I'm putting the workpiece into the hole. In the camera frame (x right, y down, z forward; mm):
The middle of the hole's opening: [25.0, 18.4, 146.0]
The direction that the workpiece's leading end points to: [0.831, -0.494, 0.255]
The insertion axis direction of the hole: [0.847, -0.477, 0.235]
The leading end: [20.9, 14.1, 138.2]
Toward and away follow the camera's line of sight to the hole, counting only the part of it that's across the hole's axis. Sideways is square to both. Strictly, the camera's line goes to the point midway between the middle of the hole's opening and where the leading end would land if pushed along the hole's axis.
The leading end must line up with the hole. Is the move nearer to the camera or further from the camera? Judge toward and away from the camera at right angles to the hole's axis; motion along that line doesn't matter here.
Further

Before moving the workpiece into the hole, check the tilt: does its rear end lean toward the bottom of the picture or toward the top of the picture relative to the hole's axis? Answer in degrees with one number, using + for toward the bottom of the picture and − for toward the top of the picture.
1

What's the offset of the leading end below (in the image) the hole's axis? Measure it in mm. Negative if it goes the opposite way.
-4.3

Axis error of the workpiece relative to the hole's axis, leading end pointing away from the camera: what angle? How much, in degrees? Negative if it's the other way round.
1
